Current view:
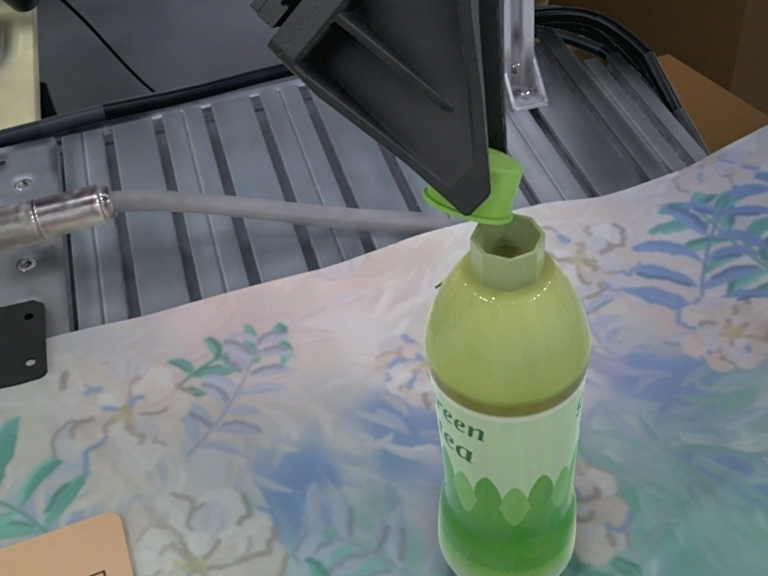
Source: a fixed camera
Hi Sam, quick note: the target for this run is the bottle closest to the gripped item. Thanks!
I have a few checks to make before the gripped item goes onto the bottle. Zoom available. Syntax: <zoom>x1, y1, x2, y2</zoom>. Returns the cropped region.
<zoom>330, 90, 590, 350</zoom>
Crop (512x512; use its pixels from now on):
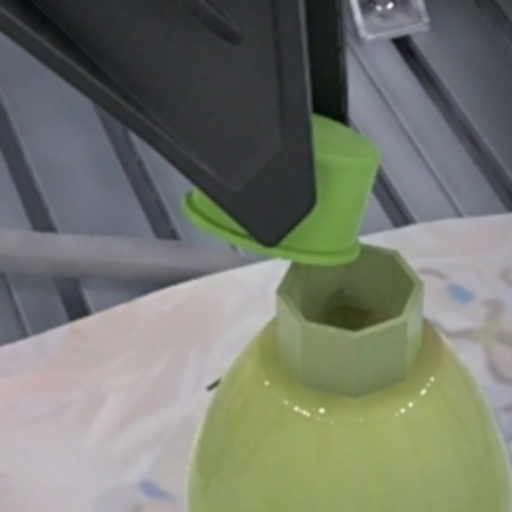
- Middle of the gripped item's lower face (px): (270, 228)
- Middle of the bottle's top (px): (349, 287)
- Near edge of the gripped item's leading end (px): (279, 259)
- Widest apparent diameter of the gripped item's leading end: 183 px
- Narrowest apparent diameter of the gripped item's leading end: 51 px
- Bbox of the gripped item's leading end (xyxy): [181, 194, 358, 265]
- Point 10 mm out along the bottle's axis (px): (350, 246)
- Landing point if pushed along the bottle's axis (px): (271, 272)
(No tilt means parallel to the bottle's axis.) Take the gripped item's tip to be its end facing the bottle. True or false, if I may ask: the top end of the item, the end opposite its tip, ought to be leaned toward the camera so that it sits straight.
True
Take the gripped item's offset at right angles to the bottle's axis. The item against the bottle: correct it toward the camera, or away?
toward the camera
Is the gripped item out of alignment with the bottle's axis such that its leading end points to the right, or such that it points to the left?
Left
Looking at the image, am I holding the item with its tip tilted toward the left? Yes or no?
Yes
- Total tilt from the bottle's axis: 29 degrees
